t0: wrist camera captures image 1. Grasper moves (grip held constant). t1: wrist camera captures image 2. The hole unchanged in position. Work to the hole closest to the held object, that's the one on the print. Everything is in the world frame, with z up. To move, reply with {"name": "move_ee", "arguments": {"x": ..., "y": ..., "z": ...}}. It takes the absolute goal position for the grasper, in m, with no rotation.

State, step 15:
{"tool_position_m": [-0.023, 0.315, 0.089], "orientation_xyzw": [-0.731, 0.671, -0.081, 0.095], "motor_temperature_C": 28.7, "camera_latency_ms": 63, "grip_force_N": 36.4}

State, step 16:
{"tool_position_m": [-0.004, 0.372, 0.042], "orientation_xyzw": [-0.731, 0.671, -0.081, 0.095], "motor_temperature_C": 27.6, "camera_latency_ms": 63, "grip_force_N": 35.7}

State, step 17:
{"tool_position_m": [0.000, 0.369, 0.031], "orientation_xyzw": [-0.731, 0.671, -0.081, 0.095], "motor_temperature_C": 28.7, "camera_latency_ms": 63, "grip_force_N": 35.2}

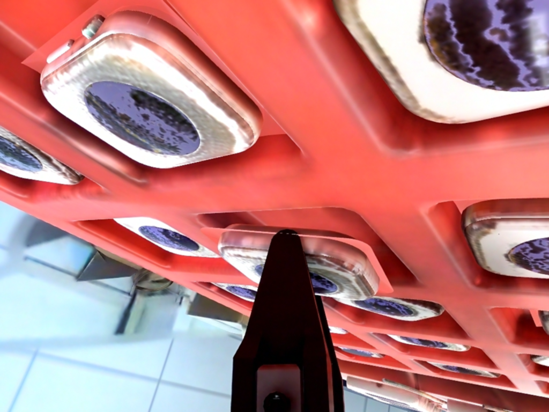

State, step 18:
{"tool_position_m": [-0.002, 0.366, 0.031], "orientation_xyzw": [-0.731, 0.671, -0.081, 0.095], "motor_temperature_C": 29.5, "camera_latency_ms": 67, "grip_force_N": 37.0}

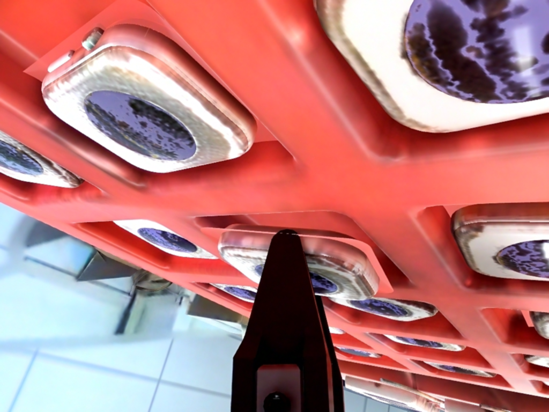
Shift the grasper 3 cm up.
{"name": "move_ee", "arguments": {"x": -0.002, "y": 0.366, "z": 0.061}}
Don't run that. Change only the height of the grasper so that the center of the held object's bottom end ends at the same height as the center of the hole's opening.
{"name": "move_ee", "arguments": {"x": -0.002, "y": 0.366, "z": 0.030}}
